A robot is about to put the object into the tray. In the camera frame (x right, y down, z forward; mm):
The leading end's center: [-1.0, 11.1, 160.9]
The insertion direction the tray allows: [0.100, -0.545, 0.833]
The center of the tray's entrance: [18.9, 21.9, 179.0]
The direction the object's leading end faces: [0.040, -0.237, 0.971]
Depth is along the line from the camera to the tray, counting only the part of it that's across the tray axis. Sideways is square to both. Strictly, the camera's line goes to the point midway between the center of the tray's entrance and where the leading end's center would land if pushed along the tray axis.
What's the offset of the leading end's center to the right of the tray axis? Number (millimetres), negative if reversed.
-19.6
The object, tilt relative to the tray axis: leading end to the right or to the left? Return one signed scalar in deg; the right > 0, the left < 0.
-2
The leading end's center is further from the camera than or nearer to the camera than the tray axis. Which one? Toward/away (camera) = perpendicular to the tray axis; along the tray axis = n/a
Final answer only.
nearer
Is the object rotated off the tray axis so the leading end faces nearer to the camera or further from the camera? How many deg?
20° further
